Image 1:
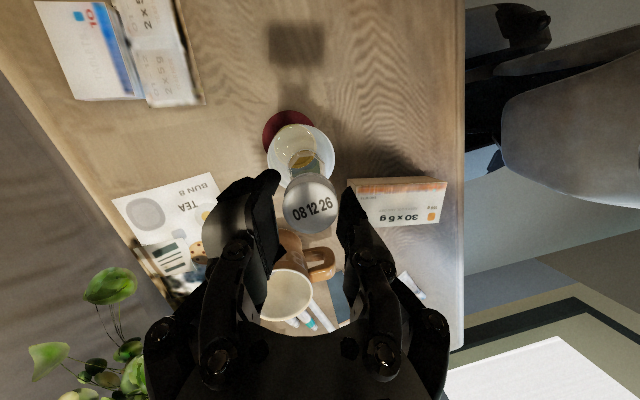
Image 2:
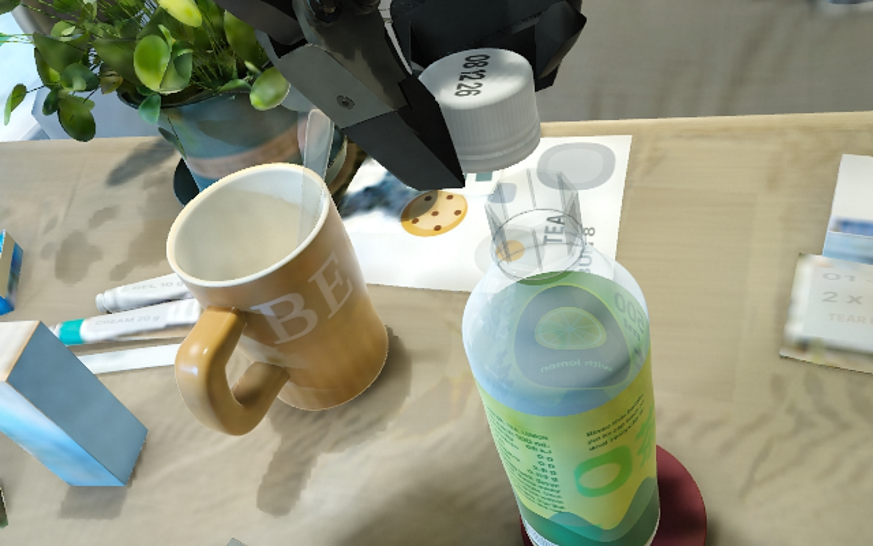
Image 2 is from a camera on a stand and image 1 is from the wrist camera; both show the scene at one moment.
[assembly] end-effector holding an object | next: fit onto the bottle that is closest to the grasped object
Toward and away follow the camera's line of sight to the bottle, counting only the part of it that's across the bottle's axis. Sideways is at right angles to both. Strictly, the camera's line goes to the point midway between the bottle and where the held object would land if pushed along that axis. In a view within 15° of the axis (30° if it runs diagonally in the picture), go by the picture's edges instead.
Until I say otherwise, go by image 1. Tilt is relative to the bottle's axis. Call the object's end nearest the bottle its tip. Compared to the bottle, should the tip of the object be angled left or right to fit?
Left.

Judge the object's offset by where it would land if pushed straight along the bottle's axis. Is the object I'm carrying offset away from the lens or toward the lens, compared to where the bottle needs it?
It's offset away from the lens.

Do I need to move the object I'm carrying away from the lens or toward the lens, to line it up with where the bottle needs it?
I need to move it toward the lens.

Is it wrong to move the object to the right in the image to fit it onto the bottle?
No

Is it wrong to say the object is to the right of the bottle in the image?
Yes

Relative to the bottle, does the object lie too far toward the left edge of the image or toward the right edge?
It lies too far toward the left edge.

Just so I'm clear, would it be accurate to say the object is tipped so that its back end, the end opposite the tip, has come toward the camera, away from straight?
Yes
